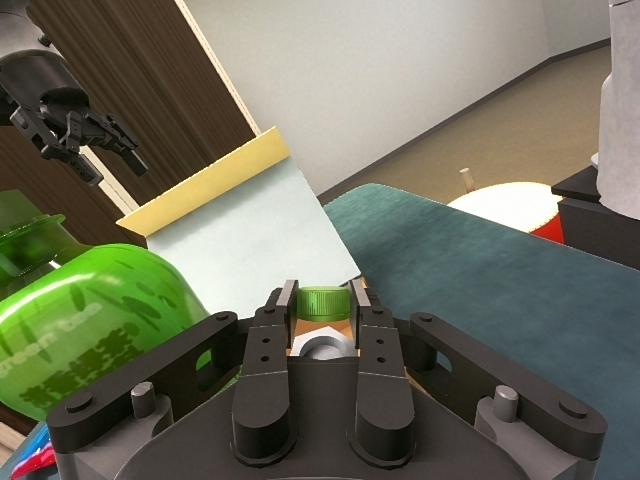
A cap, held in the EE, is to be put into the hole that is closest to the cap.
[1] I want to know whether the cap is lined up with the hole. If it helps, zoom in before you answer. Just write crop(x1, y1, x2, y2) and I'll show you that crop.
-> crop(230, 240, 400, 410)
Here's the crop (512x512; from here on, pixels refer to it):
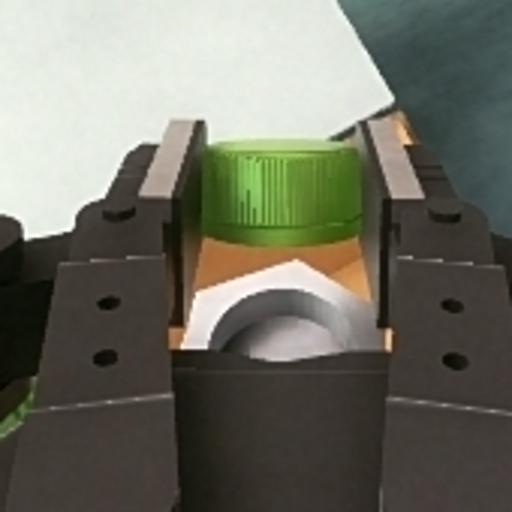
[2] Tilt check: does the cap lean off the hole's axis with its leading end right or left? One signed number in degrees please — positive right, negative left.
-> -1
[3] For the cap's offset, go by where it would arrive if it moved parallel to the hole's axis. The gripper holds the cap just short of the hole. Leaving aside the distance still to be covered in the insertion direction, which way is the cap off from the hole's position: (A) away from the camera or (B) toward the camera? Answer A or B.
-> A
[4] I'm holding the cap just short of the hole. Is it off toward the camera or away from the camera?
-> It's off away from the camera.
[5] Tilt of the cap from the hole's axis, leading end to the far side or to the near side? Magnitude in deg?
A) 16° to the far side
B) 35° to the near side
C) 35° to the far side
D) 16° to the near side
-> B
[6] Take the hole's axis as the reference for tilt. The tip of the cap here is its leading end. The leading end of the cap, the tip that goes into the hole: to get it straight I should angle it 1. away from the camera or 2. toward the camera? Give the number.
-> 1
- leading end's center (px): (281, 229)
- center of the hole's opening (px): (282, 349)
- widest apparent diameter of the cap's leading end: 161 px
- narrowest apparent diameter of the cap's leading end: 32 px
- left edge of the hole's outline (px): (207, 350)
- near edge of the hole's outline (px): (284, 421)
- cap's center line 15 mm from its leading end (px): (280, 149)
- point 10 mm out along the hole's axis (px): (282, 316)
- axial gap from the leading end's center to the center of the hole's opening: 32.0 mm
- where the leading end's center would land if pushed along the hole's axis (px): (283, 341)
